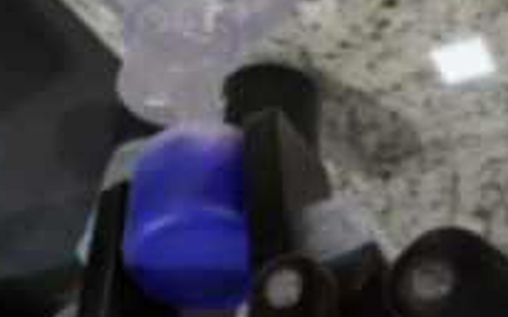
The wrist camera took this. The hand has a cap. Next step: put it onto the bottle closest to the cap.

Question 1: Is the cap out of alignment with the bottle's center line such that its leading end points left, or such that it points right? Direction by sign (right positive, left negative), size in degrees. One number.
-6

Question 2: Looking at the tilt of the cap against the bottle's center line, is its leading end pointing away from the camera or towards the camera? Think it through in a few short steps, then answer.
If it were straight, the cap would be seen about 58° from end-on
It's seen about 44° from end-on
Its tail end leans 58 - 44 = 14° towards the camera, so its leading end points away from the camera
Final answer: away

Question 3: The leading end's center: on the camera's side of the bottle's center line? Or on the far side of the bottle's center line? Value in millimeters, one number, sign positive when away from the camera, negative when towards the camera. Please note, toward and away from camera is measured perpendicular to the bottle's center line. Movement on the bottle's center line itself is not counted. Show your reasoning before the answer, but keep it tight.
Leading end at [205, 177], bottle at [167, 94]
Gap along the axis ≈ 24.9 mm
Pushed straight on, it lands at [222, 88]
Its miss has a component of 17.9 px towards the camera
Scale that way ≈ 2.71 px/mm
Offset = 17.9 / 2.71 = 6.6 mm
Final answer: -6.6
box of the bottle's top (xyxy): [116, 58, 219, 127]
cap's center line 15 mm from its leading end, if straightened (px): [193, 242]
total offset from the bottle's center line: 13.8 mm
